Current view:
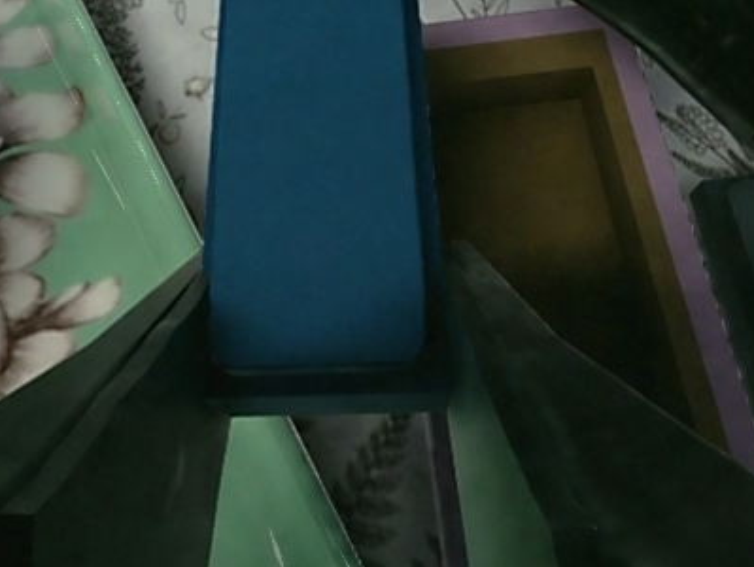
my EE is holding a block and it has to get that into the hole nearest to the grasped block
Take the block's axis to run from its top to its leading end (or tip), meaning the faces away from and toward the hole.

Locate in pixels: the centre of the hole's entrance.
(542, 240)

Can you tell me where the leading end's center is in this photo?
(332, 200)

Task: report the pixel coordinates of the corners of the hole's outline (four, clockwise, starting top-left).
(420, 86), (592, 66), (698, 437), (479, 459)

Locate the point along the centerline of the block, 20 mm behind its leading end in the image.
(317, 150)

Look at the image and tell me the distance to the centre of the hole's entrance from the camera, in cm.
14.8 cm

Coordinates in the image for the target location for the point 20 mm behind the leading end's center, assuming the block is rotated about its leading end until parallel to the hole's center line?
(319, 154)

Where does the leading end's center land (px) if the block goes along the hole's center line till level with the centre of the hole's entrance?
(340, 231)

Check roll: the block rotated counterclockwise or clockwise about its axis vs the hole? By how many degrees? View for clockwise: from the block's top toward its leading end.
Clockwise, 4°

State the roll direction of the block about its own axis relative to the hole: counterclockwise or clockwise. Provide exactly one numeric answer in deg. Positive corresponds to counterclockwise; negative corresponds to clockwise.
-4

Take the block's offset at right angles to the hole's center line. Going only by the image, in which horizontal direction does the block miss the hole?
Leftward

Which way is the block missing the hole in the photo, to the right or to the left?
It's missing it to the left.
